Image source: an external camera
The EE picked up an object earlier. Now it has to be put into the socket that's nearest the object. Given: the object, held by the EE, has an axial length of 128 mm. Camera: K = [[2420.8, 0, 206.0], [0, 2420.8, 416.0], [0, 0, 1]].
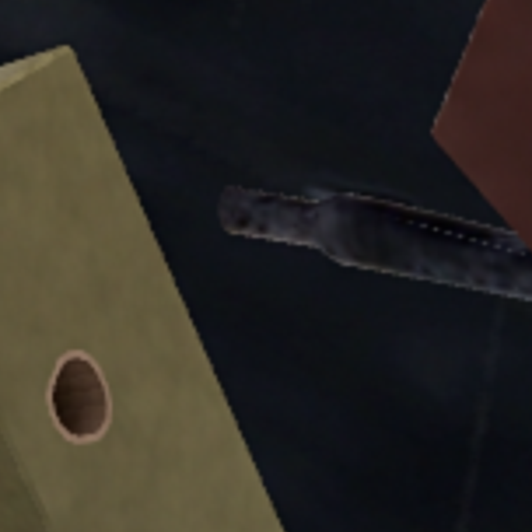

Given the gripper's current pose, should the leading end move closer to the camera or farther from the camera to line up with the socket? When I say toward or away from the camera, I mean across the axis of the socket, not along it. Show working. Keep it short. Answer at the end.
Leading end at (226, 208), socket at (80, 397)
Gap along the axis ≈ 13.6 mm
Pushed straight in, it lands at (83, 243)
Its miss has a component of 35.9 px farther from the camera
Scale that way ≈ 10.41 px/mm
Offset = 35.9 / 10.41 = 3.4 mm
Final answer: closer
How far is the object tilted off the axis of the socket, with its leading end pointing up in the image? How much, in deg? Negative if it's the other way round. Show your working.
Leading end at (226, 208)
20 mm back along its center line: (469, 248)
If it were straight, that would be at (469, 149)
The difference has a component of 97.3 px down in the image
At about 16.77 px/mm, that's 97.3 / 16.77 = 5.8 mm
Its tail end leans asin(5.8 / 20) = 17° that way, so its leading end points up in the image
Final answer: 17
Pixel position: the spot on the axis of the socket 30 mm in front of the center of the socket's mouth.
(422, 335)
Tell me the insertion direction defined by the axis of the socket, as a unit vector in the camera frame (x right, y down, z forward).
[-0.72, 0.12, 0.68]
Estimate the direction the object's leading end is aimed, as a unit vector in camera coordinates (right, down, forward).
[-0.72, -0.18, 0.67]
